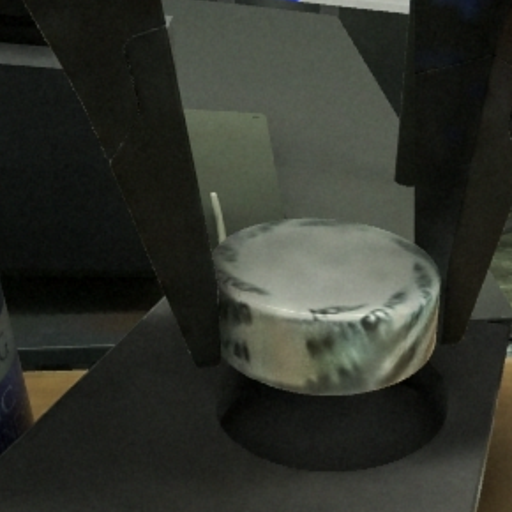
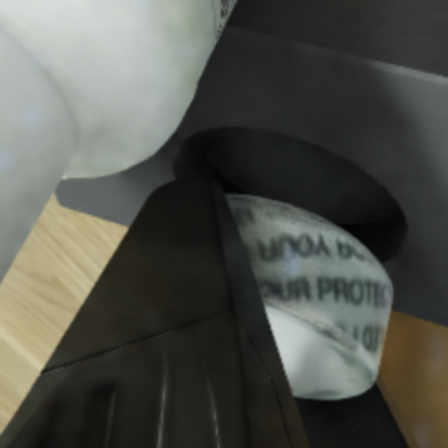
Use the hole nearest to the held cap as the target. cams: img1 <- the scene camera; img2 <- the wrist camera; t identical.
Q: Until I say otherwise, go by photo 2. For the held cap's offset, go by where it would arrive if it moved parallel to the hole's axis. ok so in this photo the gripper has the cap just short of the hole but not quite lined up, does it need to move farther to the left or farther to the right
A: farther to the left

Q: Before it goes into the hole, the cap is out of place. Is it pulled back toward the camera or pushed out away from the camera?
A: Pulled back

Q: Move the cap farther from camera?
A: Yes

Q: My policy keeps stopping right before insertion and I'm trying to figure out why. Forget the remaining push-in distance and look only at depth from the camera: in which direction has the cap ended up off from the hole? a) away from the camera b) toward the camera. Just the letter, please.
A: b

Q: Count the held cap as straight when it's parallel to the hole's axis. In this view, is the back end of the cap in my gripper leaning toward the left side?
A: No
